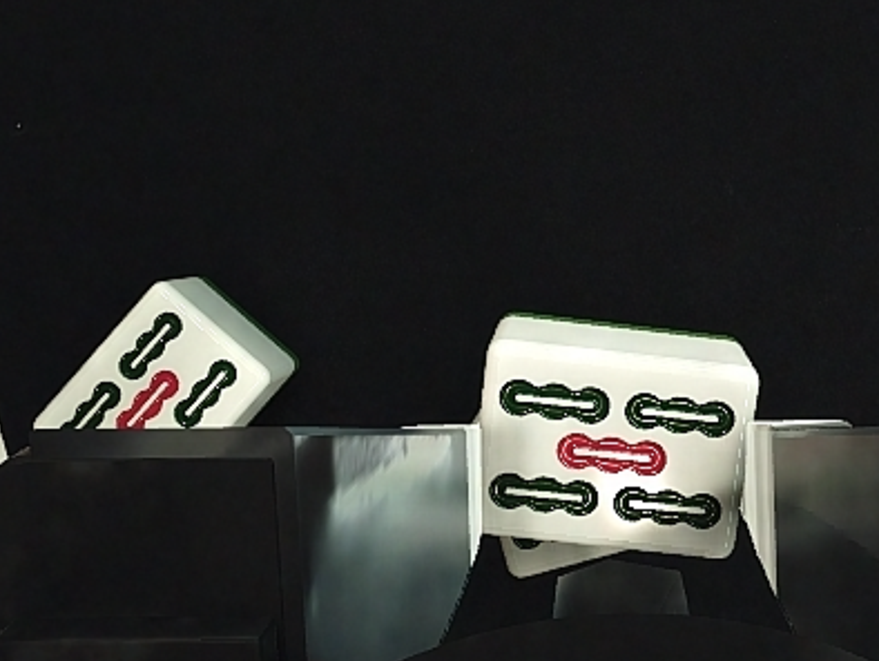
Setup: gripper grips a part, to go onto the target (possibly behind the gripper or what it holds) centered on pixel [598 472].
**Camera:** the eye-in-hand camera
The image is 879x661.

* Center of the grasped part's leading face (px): (611, 409)
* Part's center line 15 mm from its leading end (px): (612, 439)
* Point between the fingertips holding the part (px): (608, 451)
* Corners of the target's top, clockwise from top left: (469, 417), (687, 365), (726, 527), (509, 580)
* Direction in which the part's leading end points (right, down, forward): [-0.02, -0.15, 0.99]
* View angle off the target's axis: 15.8°
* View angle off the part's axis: 19.2°
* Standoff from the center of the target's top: 9.3 mm
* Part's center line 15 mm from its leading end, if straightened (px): (611, 428)
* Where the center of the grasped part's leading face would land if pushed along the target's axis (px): (610, 399)

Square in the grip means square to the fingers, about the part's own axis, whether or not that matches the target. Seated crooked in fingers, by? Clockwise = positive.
+7.5°

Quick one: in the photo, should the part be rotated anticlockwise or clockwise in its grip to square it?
It should be rotated anticlockwise in its grip.

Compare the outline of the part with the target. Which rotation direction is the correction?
Counterclockwise

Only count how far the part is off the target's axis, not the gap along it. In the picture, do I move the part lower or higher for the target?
Move it lower in the picture.

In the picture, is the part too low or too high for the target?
It's too high in the picture.

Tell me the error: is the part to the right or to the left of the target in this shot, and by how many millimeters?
To the right, 2.5 millimeters

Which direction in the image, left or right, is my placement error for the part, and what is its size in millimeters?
Right, 2.5 mm

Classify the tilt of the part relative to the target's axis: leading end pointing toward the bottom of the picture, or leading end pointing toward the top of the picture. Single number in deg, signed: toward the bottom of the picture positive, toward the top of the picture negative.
-7.1

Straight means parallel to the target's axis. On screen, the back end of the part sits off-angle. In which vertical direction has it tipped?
Down
